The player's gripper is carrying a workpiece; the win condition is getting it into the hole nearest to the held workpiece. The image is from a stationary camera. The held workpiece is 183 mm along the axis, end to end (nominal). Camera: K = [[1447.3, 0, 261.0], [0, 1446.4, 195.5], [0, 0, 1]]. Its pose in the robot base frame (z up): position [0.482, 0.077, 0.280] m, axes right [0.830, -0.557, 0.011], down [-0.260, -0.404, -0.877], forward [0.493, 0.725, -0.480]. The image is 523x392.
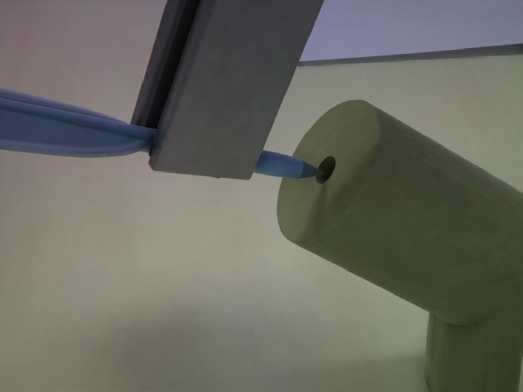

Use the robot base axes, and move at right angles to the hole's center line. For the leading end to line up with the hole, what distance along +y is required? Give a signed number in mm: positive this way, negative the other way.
2.3
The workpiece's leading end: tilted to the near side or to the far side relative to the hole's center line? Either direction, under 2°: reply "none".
far side
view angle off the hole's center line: 61°
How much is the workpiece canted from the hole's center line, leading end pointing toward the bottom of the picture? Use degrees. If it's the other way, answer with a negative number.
-15
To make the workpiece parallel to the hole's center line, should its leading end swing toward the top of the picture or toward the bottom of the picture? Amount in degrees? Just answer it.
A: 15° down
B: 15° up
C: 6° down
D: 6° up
A
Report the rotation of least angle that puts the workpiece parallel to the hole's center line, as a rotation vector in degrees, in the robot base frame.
[-3, 14, -10]
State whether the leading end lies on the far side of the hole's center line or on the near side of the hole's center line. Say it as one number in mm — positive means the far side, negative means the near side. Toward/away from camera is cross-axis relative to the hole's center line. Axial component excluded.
-2.3
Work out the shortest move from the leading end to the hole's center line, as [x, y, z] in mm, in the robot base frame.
[1.1, 2.3, 0.5]
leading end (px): (323, 173)
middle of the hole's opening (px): (325, 169)
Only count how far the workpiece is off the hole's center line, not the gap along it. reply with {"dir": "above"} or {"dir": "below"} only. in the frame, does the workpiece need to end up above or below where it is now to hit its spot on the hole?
{"dir": "above"}
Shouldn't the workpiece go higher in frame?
Yes
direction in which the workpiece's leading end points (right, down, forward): [0.82, 0.14, 0.56]
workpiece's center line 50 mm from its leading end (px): (174, 146)
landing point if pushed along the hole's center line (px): (326, 175)
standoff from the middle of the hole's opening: 1.4 mm
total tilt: 17°
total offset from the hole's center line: 2.6 mm
